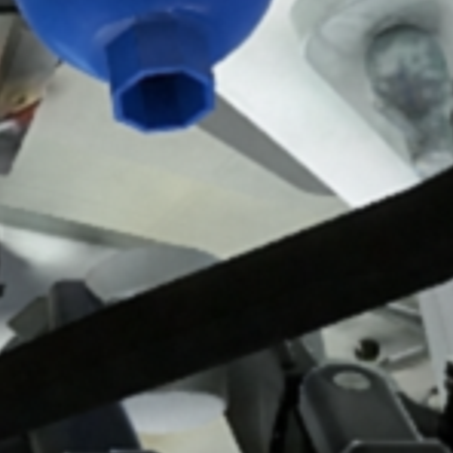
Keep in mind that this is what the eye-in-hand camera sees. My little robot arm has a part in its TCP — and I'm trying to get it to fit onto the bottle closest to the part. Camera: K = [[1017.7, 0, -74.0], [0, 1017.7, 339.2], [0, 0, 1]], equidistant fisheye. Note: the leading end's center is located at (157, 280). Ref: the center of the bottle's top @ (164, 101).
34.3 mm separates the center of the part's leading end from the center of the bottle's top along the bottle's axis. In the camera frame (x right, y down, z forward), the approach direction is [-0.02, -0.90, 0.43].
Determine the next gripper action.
Shift the part 6.1 mm right and 2.9 mm towards the camera. Then guide it straight on.
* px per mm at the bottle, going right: 5.5
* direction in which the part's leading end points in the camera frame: [0.02, -0.91, 0.42]
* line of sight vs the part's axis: 62°
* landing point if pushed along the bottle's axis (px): (133, 116)
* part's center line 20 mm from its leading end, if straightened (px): (171, 392)
